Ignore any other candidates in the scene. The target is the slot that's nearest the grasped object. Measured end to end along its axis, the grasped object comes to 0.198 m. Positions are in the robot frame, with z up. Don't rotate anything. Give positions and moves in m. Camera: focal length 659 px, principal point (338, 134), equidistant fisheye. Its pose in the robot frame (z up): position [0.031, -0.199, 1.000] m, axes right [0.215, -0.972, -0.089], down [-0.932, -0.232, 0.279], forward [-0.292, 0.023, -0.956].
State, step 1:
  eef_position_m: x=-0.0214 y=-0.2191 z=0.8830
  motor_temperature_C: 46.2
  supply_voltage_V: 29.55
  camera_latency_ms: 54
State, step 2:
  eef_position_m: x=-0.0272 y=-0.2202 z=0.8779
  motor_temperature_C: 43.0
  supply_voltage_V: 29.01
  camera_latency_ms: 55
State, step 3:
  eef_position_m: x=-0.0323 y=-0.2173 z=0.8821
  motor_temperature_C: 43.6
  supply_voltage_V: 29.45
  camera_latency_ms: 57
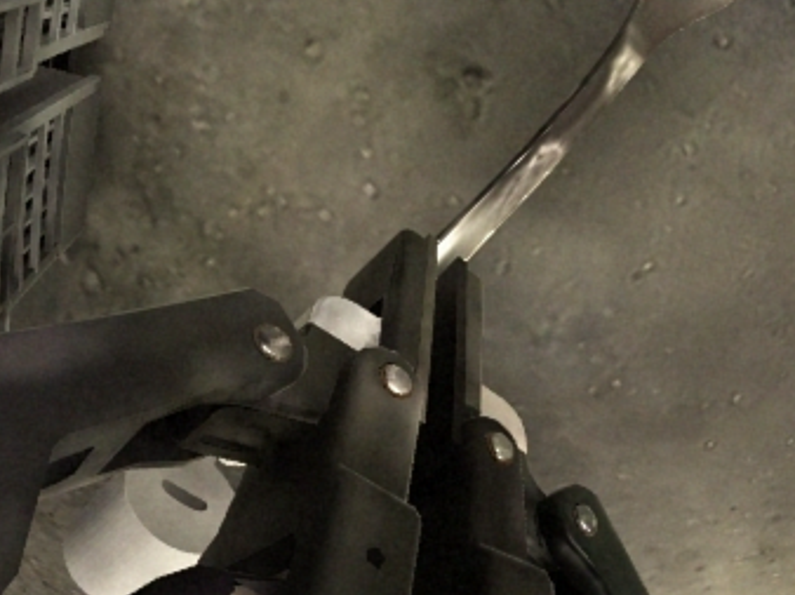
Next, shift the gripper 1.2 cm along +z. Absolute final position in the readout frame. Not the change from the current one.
x=-0.0323 y=-0.2173 z=0.8941

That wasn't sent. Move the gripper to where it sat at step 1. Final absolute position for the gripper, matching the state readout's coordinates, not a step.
x=-0.0214 y=-0.2191 z=0.8830

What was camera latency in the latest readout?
57 ms
